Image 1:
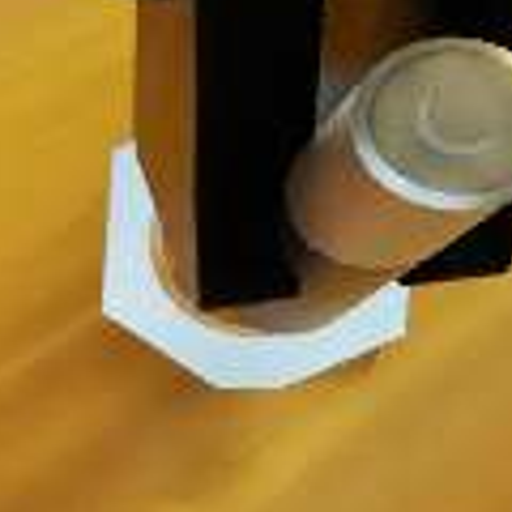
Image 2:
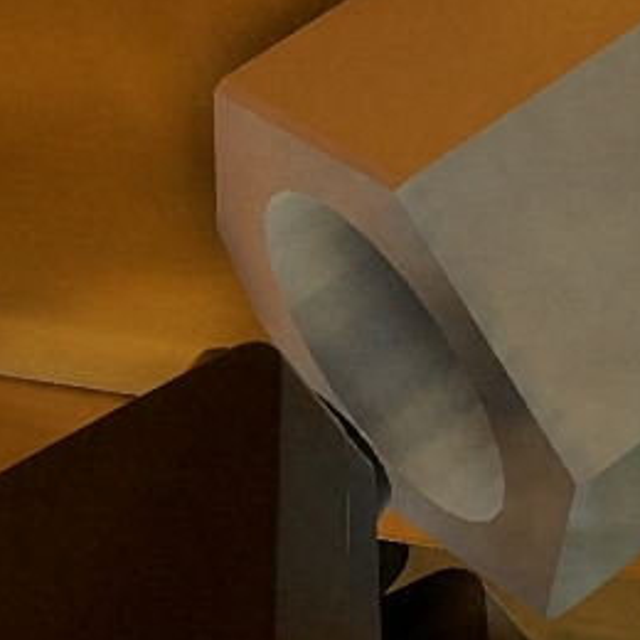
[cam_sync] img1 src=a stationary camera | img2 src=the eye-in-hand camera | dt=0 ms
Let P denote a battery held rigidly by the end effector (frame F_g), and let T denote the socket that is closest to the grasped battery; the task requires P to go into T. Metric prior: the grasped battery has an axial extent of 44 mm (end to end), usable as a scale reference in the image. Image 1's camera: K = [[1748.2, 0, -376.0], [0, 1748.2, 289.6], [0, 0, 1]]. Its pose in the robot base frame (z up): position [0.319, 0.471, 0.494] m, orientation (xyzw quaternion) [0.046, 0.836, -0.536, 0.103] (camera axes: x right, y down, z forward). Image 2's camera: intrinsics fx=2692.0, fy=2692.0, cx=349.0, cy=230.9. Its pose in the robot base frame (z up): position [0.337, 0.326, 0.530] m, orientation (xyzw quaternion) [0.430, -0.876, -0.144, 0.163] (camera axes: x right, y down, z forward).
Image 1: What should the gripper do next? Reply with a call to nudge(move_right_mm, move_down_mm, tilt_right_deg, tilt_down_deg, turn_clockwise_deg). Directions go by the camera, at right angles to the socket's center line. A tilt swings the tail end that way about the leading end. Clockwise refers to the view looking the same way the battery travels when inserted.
nudge(-2.1, -2.4, -10, 15, 0)
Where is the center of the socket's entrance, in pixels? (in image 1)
(255, 240)
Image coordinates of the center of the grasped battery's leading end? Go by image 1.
(284, 274)
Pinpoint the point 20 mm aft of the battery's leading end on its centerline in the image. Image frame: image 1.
(350, 216)
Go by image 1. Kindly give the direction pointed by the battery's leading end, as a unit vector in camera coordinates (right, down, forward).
[0.15, 0.19, 0.97]
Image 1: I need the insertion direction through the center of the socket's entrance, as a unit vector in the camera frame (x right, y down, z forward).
[0.33, -0.07, 0.94]
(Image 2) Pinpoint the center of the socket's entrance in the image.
(381, 358)
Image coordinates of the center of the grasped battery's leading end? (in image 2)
(296, 426)
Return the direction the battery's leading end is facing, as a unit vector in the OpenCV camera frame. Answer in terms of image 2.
[0.55, -0.71, 0.44]
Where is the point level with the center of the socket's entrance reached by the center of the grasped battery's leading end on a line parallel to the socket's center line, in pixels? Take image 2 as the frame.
(365, 378)
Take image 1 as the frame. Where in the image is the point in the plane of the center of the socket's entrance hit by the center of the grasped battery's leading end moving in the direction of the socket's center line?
(283, 271)
